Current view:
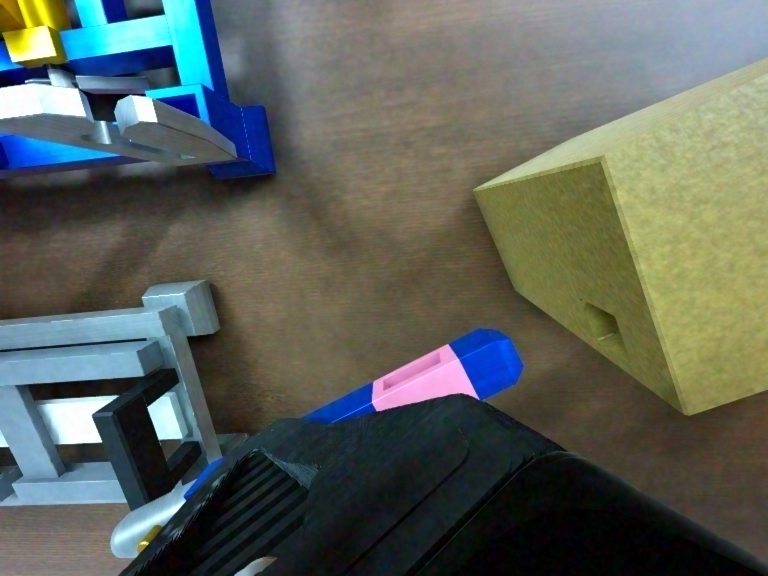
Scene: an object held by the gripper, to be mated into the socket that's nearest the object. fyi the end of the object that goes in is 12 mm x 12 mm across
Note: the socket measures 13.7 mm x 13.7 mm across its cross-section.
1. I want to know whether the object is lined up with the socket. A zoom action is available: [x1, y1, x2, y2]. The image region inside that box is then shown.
[310, 100, 720, 510]
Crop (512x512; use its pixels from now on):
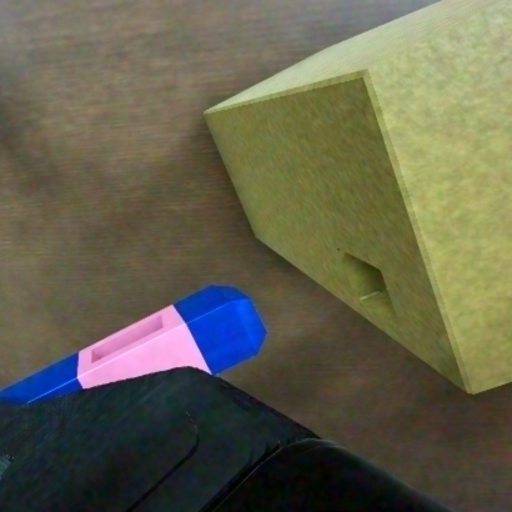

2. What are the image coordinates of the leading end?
(250, 308)

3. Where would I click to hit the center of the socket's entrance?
(367, 286)

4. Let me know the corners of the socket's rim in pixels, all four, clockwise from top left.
(337, 247), (380, 269), (402, 332), (357, 300)

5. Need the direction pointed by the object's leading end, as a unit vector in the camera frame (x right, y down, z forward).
[0.89, -0.46, -0.05]

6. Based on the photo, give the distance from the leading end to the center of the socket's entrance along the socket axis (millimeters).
22.6

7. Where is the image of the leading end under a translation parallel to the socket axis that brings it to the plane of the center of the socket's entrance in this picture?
(363, 262)

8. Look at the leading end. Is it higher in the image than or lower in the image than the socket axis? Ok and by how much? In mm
4.5 mm higher

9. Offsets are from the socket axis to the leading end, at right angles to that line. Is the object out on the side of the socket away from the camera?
No

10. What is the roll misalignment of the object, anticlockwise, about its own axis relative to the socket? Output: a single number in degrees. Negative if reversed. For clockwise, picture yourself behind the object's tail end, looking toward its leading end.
6

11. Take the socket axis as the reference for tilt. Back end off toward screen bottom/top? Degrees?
Toward screen bottom, 4°

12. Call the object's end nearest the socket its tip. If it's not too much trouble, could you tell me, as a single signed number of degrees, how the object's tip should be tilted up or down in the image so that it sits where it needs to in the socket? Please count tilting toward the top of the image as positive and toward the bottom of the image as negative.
-4°

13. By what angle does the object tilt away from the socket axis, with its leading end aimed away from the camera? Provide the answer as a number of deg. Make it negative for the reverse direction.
6

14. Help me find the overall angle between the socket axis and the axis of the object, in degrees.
7
